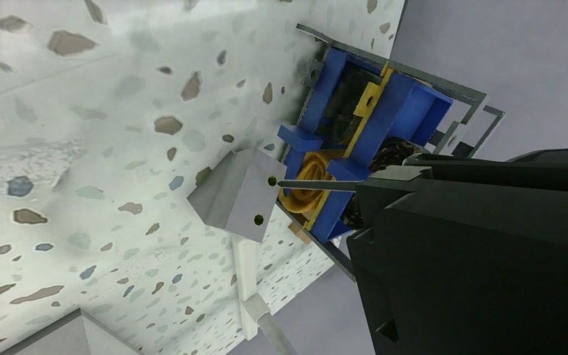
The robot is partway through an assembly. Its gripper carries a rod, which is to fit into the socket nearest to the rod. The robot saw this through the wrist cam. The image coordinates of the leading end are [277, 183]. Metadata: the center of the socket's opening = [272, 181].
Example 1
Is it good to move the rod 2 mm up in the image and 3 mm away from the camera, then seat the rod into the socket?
Not yet. Tilt the rod's rear end 3.2° up in the image, pivoting on its leading end. Then make that move, and slide it straight in.
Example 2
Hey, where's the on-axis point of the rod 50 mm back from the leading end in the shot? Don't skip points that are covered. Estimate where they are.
[321, 185]
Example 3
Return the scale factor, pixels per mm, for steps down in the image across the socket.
1.1
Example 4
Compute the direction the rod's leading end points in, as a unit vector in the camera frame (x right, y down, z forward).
[-0.62, 0.00, 0.79]
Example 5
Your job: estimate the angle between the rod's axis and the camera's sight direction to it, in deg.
36.9°
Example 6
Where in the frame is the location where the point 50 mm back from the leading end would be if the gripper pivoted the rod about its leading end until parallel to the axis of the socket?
[320, 181]
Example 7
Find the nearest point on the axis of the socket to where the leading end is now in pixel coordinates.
[280, 180]
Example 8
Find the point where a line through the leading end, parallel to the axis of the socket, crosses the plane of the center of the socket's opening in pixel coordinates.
[269, 184]
